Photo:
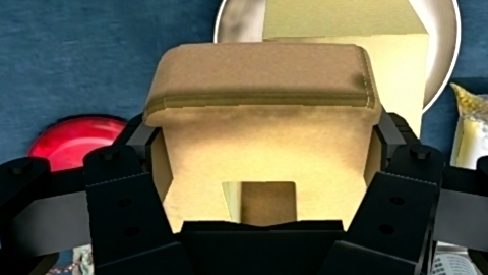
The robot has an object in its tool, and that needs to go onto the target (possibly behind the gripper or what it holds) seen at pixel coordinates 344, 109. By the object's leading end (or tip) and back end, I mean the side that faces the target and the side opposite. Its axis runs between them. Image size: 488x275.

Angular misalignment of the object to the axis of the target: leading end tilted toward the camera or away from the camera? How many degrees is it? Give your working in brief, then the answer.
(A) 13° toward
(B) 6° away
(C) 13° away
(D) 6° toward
If it were straight, the object would be seen about 38° from end-on
It's seen about 51° from end-on
Its back end leans 51 - 38 = 13° away from the camera, so its leading end points toward the camera
Answer: A
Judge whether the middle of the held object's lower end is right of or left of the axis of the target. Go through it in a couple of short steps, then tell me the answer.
Leading end at (266, 144), target at (344, 109)
Gap along the axis ≈ 20.1 mm
Pushed straight on, it lands at (267, 115)
Its miss has a component of 76.8 px left
Scale that way ≈ 2.27 px/mm
Offset = 76.8 / 2.27 = 33.8 mm
Answer: Left
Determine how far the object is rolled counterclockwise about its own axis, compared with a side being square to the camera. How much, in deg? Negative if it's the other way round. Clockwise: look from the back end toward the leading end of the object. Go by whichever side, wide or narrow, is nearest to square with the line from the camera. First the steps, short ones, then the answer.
Across its leading end, its midline runs from (180, 144) to (351, 144)
Square to the camera, that would run from (179, 143) to (351, 145)
So it's rolled about 2° counterclockwise
Answer: 2
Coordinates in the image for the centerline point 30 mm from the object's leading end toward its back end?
(264, 213)
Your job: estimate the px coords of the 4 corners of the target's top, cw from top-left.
(262, 37), (435, 38), (414, 171), (264, 172)
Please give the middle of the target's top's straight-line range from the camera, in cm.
20.3 cm
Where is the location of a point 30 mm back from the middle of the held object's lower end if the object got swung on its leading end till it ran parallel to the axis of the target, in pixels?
(263, 200)
